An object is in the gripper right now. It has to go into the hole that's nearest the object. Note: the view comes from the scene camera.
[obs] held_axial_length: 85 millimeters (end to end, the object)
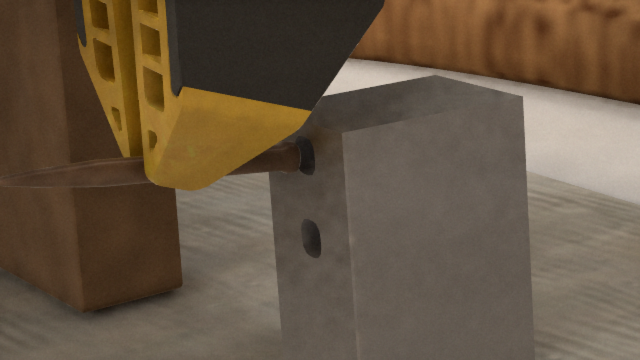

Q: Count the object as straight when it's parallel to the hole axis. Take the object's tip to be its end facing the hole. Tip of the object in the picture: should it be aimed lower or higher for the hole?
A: higher
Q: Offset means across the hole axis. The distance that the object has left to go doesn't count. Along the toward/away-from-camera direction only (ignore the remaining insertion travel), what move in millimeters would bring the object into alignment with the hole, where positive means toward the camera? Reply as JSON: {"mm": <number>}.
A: {"mm": 1.8}
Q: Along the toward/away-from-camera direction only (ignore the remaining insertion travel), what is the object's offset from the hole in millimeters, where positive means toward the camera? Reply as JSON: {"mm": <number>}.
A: {"mm": -1.8}
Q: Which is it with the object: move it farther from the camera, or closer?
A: Move it closer to the camera, 1.8 mm.
